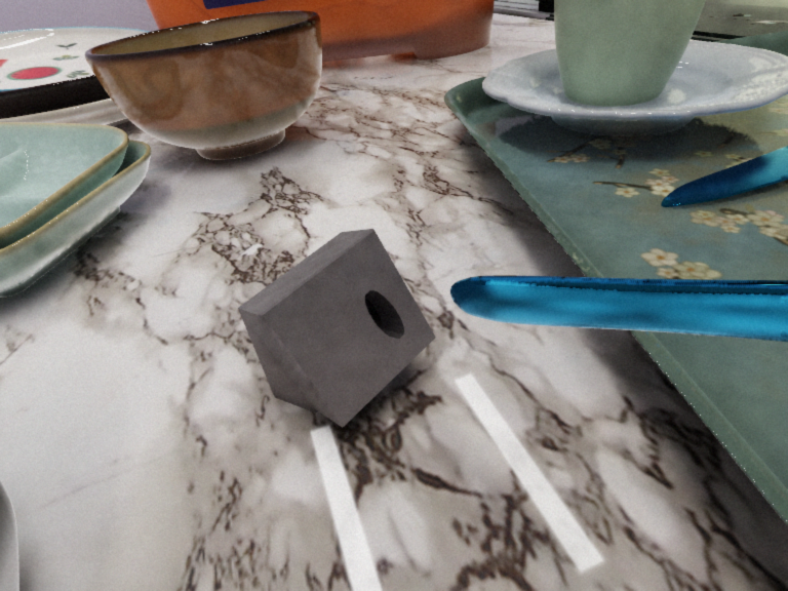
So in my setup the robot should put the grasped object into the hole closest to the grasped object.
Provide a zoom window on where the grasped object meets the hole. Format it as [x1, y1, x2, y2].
[340, 130, 650, 440]
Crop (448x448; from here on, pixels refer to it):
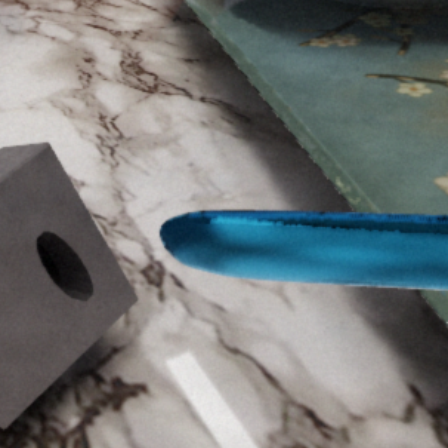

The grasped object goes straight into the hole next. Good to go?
Not yet. Shift the grasped object 6.3 mm toward the bottom of the picture and 7.7 mm nearer to the camera. Then guide it straight in.

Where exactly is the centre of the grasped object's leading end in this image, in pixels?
(166, 242)

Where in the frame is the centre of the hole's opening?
(65, 267)

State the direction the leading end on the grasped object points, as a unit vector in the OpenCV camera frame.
[-0.55, -0.06, 0.83]

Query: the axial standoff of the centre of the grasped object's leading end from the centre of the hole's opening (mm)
15.0

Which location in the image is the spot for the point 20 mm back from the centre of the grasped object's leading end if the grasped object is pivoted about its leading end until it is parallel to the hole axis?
(269, 253)

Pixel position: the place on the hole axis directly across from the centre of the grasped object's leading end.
(119, 278)

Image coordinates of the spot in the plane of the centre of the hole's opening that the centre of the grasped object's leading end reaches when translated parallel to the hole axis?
(108, 236)
